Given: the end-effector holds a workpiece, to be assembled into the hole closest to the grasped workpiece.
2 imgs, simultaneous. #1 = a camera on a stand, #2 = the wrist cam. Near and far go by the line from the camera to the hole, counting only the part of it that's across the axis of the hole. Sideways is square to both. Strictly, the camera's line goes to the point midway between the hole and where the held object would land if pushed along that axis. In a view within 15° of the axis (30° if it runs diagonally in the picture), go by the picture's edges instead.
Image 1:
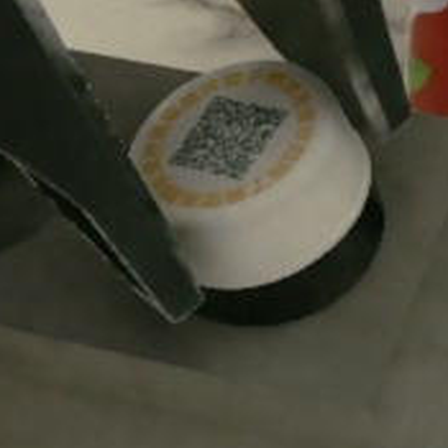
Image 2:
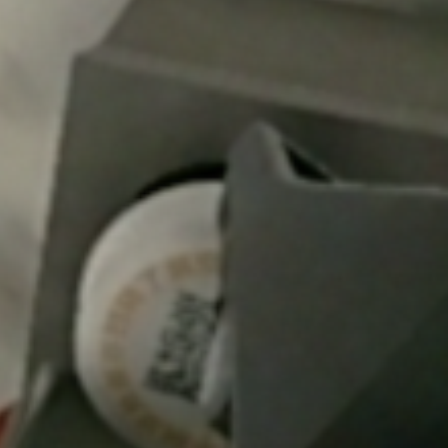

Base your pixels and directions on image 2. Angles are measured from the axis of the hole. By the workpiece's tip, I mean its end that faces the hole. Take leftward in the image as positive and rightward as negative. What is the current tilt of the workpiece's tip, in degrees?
11°
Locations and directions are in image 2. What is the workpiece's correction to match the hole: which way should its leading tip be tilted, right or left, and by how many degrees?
Right, 11 degrees
